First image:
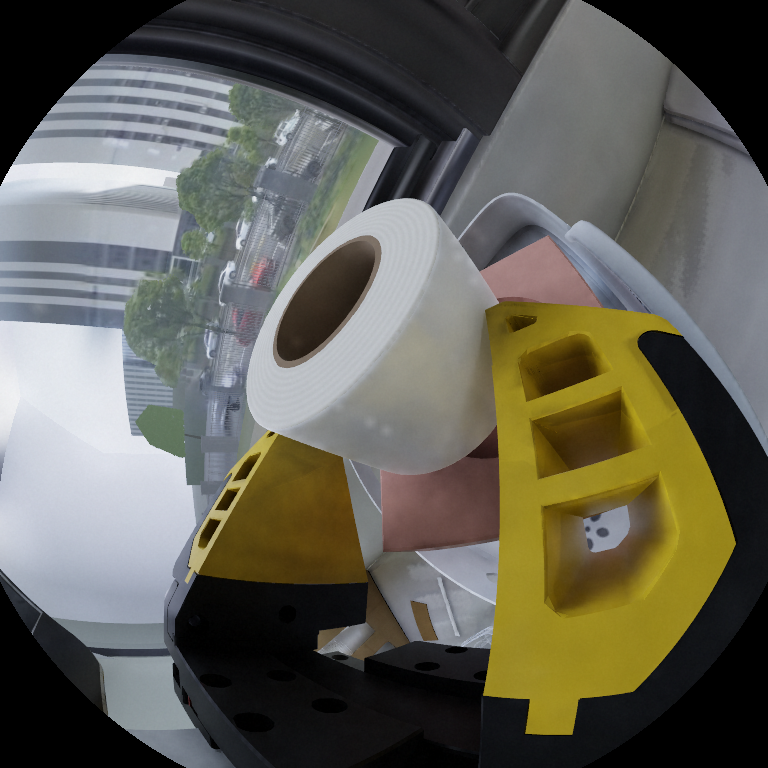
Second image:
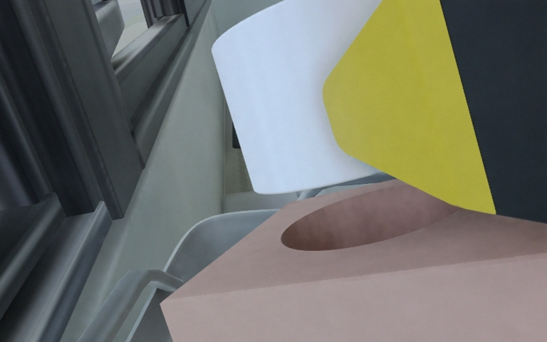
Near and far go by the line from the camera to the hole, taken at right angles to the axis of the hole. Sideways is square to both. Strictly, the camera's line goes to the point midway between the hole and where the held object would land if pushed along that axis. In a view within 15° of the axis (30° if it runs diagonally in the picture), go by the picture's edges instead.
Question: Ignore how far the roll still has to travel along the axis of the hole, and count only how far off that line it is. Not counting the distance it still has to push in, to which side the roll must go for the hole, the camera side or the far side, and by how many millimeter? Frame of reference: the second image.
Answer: To the far side, 17.9 mm.
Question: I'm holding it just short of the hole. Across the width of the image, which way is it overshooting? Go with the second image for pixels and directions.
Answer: To the right.
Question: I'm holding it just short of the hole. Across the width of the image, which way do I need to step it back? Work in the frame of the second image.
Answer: To the left.
